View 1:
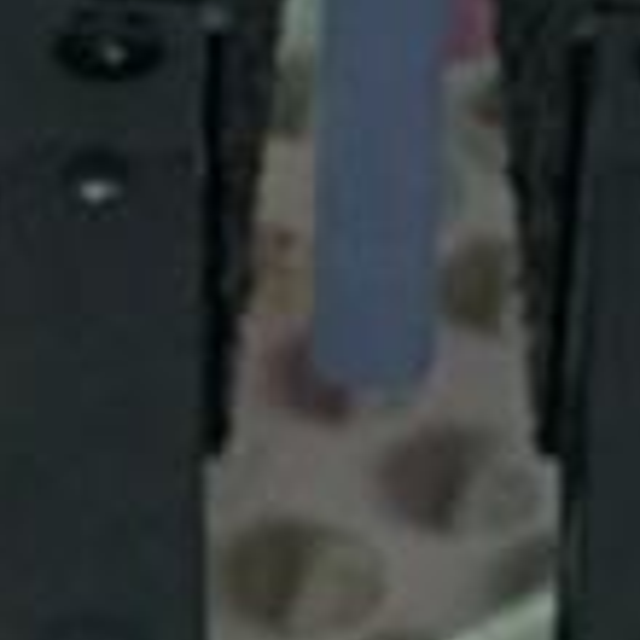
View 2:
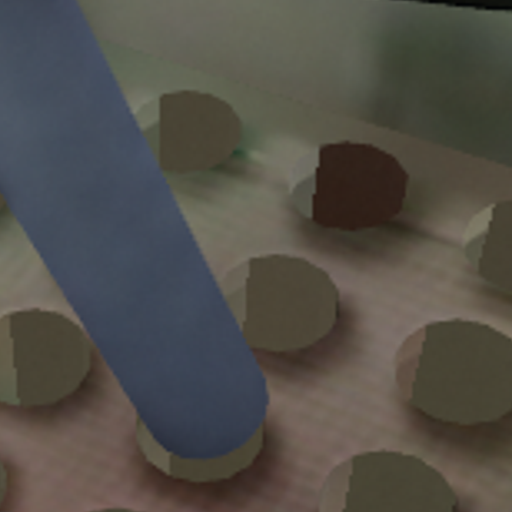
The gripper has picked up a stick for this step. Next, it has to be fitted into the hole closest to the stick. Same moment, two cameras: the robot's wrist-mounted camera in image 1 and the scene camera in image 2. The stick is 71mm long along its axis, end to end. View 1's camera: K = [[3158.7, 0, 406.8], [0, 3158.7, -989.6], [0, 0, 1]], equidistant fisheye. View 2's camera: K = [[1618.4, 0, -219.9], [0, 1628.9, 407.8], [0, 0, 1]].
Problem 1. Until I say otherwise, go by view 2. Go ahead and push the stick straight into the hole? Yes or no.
No. Swing the stick's top 15° to the right and 7° further from the camera, pivoting on its bottom. Then push it straight in.
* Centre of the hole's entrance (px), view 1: (367, 375)
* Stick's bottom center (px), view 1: (371, 358)
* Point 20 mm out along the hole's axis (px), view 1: (372, 182)
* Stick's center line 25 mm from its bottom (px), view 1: (383, 43)
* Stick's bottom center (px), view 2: (205, 403)
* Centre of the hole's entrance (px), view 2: (199, 427)
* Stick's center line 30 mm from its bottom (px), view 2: (68, 158)
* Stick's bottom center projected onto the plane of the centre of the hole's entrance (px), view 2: (204, 423)
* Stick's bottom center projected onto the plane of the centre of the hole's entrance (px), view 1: (371, 380)
